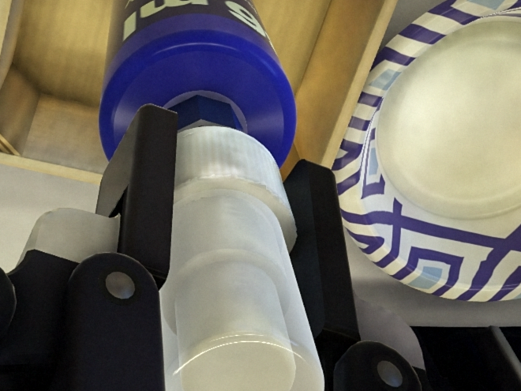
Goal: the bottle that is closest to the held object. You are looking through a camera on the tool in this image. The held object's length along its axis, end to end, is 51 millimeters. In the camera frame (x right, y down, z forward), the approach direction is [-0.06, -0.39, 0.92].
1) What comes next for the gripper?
Shift the held object 11.9 mm away from the camera. Then push it straight on.
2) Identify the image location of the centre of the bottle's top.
(203, 162)
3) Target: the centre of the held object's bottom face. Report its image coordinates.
(208, 192)
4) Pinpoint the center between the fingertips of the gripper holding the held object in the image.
(217, 173)
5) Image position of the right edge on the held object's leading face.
(281, 181)
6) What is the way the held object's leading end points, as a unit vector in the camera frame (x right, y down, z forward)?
[-0.07, -0.40, 0.91]
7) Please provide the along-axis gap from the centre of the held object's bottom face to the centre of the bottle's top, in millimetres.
33.4 mm
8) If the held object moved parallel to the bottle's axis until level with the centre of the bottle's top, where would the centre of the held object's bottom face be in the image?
(197, 116)
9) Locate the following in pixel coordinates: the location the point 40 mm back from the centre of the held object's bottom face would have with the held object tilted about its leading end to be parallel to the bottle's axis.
(228, 336)
